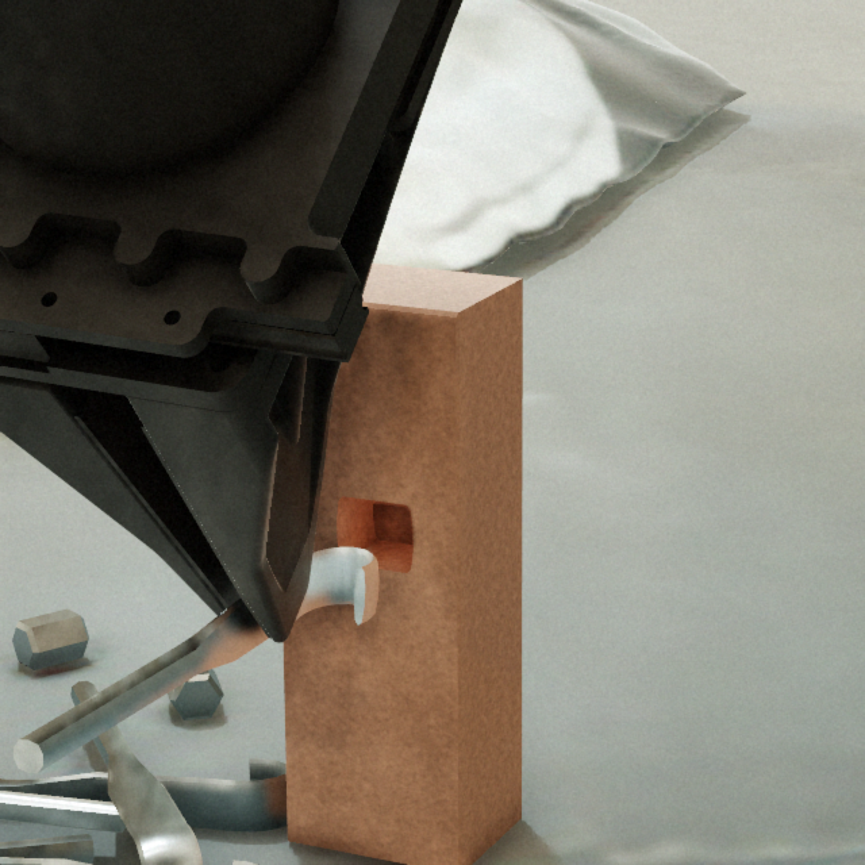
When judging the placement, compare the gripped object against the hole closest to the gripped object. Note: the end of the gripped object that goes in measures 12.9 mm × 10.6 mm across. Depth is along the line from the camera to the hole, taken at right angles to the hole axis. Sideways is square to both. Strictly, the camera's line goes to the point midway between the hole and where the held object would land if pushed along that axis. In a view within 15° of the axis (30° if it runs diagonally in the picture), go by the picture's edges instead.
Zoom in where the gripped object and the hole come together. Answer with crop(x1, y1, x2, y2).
crop(210, 440, 490, 720)
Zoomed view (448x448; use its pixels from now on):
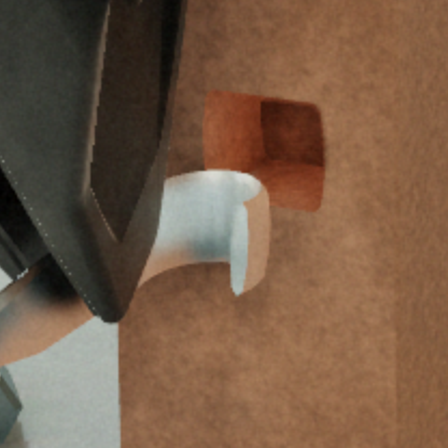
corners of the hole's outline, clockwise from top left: [202, 87], [323, 104], [324, 213], [204, 195]
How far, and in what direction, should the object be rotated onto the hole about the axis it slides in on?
3.3 degrees counterclockwise
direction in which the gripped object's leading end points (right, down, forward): [0.43, -0.23, 0.87]
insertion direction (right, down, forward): [0.43, -0.26, 0.87]
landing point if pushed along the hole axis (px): [249, 210]
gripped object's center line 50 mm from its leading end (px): [18, 354]
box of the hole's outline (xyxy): [202, 87, 324, 213]
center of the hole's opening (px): [263, 150]
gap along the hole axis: 2.1 mm
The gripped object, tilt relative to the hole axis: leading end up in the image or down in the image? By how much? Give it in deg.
down, 1.2°
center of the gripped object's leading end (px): [240, 215]
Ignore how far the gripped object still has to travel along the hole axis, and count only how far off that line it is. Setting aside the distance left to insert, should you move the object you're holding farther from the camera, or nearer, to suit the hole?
Nearer
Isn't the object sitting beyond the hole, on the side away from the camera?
Yes
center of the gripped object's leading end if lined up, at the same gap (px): [254, 156]
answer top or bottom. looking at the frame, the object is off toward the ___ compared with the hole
bottom
